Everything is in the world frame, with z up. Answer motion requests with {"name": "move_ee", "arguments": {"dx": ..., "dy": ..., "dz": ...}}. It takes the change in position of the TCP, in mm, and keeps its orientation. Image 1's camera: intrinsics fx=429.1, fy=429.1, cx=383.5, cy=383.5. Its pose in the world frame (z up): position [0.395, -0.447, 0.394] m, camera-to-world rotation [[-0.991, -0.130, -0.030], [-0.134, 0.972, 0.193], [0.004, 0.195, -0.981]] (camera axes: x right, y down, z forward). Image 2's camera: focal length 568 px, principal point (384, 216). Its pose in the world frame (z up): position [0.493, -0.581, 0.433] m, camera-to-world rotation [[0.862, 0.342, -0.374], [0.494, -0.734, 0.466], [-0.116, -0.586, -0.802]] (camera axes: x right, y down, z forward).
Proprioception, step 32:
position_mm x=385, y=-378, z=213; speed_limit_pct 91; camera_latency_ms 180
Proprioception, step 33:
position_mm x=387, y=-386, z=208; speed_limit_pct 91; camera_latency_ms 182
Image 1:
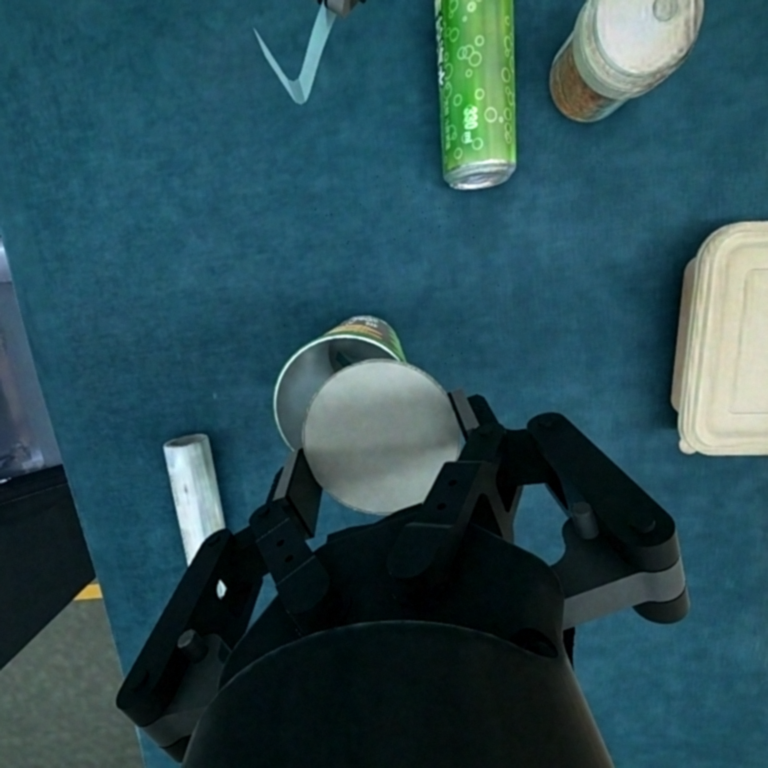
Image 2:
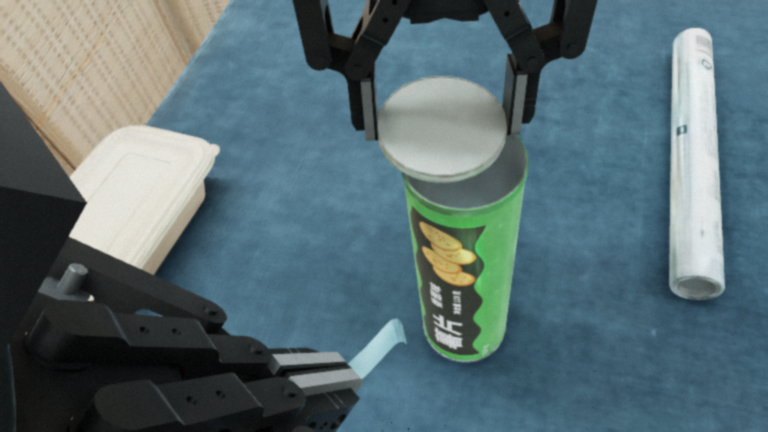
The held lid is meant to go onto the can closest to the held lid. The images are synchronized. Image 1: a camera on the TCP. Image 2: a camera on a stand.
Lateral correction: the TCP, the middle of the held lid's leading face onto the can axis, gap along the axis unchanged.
{"name": "move_ee", "arguments": {"dx": 18, "dy": -9, "dz": 0}}

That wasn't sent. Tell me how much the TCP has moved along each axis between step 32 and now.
x=2, y=-8, z=-5

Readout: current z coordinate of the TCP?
208
